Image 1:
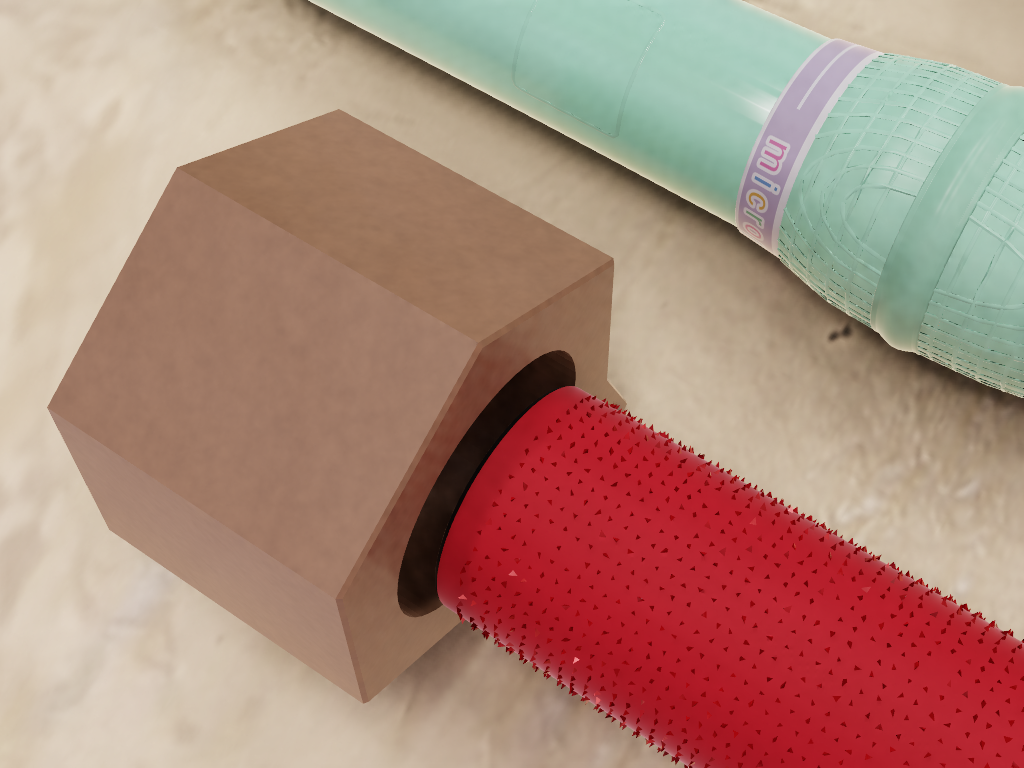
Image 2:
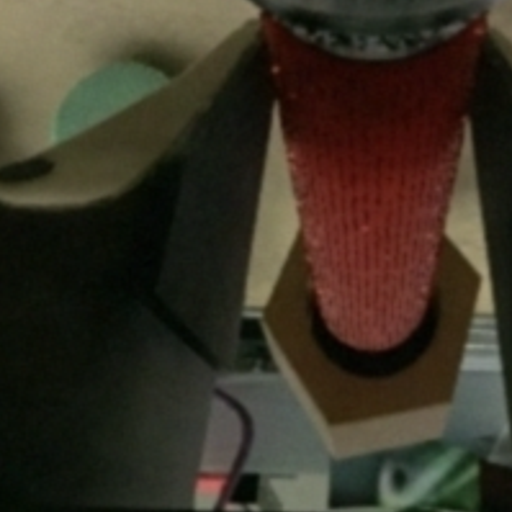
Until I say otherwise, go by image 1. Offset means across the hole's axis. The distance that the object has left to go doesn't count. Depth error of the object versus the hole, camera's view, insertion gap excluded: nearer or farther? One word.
farther
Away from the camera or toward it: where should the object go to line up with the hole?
Toward it
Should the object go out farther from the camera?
No
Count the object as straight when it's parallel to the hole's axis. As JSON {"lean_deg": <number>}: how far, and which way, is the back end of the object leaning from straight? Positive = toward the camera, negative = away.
{"lean_deg": 3}
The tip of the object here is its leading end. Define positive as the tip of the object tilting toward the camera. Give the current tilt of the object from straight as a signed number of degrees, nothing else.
-3
